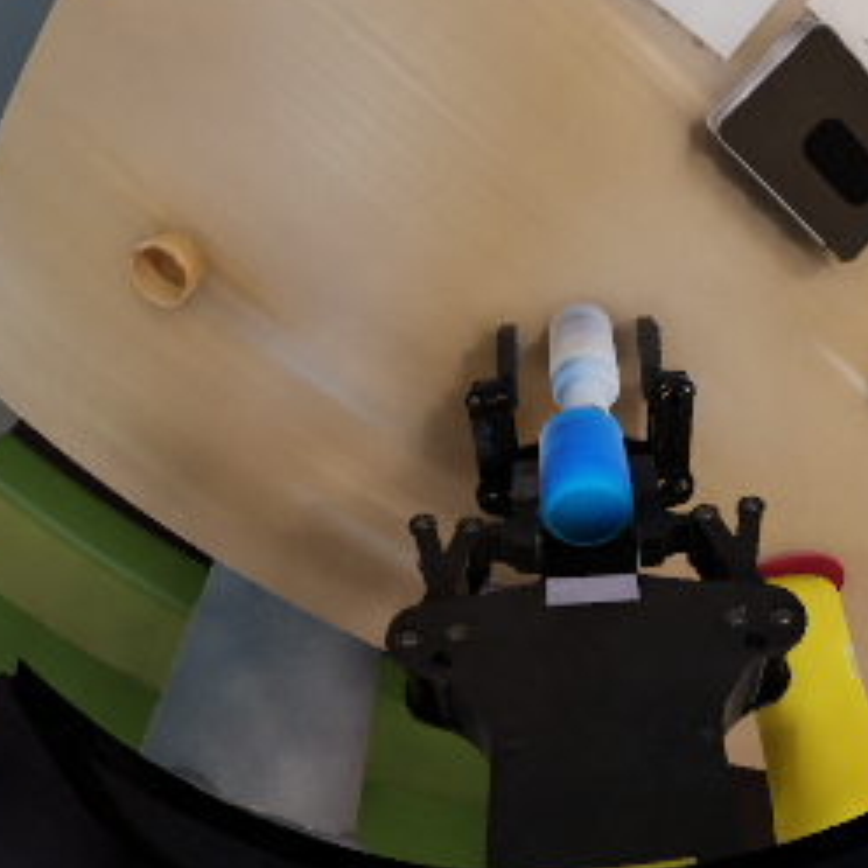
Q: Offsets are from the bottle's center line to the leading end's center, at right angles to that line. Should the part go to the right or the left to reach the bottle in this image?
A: The right
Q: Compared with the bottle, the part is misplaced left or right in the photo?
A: Left
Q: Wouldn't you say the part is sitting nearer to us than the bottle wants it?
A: Yes
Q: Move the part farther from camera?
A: Yes
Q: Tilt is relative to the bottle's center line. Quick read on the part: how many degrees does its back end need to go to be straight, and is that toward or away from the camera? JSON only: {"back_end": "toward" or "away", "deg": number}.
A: {"back_end": "away", "deg": 8}
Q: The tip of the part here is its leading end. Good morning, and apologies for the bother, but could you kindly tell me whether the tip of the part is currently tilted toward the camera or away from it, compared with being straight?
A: Away
